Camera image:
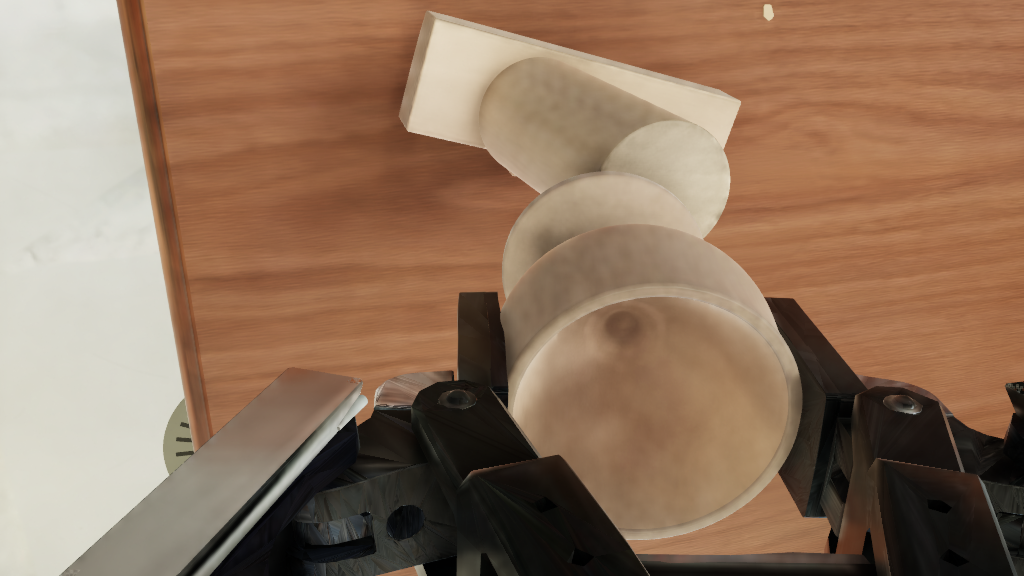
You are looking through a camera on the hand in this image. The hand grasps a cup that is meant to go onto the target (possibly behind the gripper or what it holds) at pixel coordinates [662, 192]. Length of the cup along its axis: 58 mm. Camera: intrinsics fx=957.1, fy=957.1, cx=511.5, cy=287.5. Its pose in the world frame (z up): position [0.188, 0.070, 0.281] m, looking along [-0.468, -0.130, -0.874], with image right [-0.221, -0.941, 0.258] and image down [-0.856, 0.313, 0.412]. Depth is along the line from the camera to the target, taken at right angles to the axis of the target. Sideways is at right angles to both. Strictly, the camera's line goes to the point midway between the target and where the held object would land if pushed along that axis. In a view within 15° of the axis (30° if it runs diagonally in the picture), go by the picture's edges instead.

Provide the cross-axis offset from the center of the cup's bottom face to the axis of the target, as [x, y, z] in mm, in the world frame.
[7.5, -18.2, 0.0]
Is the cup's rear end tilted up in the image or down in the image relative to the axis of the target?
Down
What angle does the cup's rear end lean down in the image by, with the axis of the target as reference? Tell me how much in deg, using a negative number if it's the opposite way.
+9
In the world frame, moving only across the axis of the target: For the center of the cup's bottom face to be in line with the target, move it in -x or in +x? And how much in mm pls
+x, 7.5 mm
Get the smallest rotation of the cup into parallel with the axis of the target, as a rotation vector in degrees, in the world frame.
[12, -2, 0]
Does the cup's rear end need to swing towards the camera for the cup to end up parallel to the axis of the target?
No
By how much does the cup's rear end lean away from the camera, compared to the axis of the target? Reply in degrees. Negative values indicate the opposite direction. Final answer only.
-8
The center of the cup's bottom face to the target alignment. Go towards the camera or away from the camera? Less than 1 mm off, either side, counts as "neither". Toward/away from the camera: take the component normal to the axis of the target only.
Away
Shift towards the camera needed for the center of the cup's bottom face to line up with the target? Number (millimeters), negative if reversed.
-3.0
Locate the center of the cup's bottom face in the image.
[602, 264]
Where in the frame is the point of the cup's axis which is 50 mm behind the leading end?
[642, 394]
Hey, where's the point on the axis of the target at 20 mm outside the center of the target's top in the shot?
[703, 225]
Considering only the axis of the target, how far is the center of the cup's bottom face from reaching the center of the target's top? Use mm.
8.0 mm
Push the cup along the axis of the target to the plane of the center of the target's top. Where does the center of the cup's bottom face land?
[589, 249]
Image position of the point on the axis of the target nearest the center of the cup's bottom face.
[678, 205]
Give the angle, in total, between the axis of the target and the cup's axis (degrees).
13°
